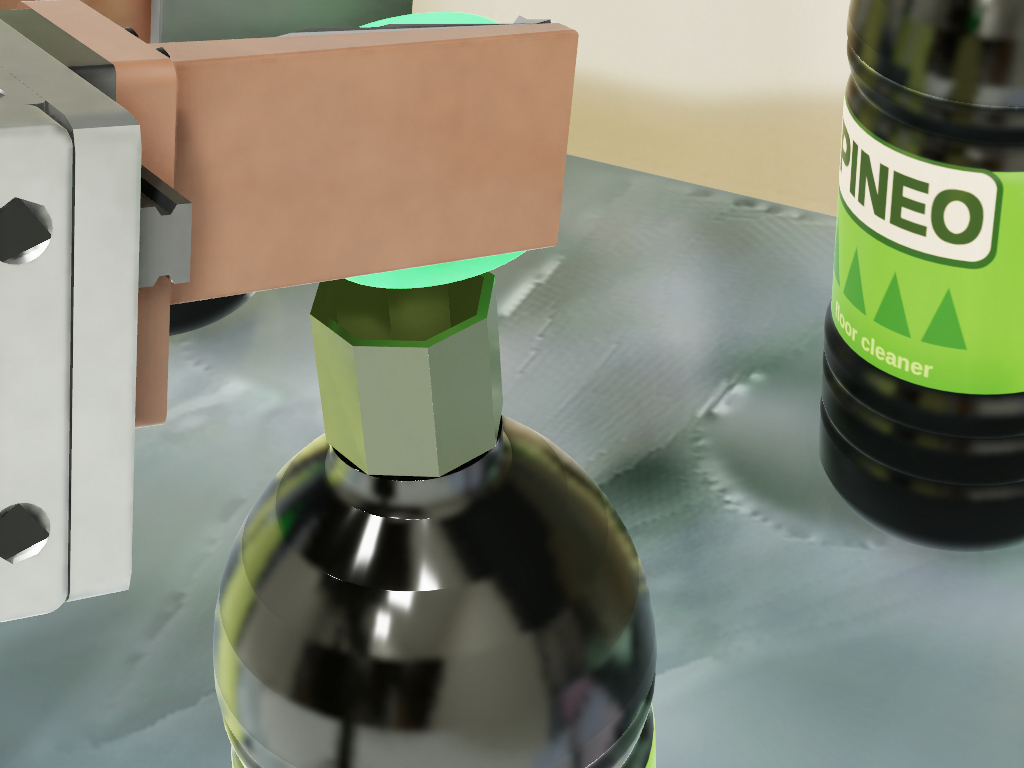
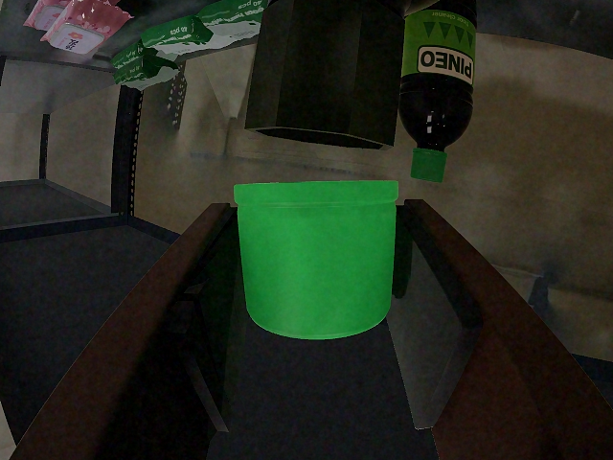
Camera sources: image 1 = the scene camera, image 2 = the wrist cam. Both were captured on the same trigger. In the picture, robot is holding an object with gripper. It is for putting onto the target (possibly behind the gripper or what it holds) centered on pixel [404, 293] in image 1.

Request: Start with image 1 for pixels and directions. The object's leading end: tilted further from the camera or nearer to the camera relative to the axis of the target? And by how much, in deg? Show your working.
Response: Leading end at (437, 231)
10 mm back along its center line: (423, 162)
If it were straight, that would be at (432, 165)
The difference has a component of 4.3 px further from the camera
At about 4.04 px/mm, that's 4.3 / 4.04 = 1.1 mm
Its back end leans asin(1.1 / 10) = 6° that way, so its leading end points nearer to the camera
So: nearer, 6 deg
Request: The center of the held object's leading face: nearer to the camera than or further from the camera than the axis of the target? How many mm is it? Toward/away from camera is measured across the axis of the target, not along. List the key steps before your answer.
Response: Image 1: leading end at (437, 231), target at (404, 293)
Image 2: leading end at (315, 181), target at (319, 139)
Let g be the gap along the axis, d the offset away from image 1's camera, and s the offset to the right in image 1
s ≈ 5.0 mm
In image 1 it looks 7.7 mm out along the axis: 0.83 g + 0.56 d - 0.01 s = 7.7
In image 2 it looks 0.2 mm across the axis (right is positive): 0.88 d - 0.47 s = 0.2
Solving: g = 7.4 mm, d = 2.9 mm
So: further, 2.9 mm
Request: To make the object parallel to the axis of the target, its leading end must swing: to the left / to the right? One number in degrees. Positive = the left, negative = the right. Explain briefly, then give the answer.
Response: Leading end at (437, 231)
10 mm back along its center line: (423, 162)
If it were straight, that would be at (432, 165)
The difference has a component of 9.0 px to the left
At about 7.86 px/mm, that's 9.0 / 7.86 = 1.1 mm
Its back end leans asin(1.1 / 10) = 6° that way, so its leading end points to the right
So: +6
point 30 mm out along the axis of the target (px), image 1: (386, 91)
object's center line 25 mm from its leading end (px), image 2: (318, 307)
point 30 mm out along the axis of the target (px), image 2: (299, 306)
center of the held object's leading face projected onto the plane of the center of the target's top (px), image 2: (320, 142)
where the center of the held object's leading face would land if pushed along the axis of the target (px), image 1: (441, 278)
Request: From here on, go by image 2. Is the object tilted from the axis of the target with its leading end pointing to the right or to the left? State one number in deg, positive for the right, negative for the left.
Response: -9
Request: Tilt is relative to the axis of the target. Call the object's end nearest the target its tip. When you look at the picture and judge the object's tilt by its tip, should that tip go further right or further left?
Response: The tip should go further right.
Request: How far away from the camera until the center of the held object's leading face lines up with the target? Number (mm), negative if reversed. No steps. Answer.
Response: -5.8
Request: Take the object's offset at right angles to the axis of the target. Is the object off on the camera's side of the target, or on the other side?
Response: the other side
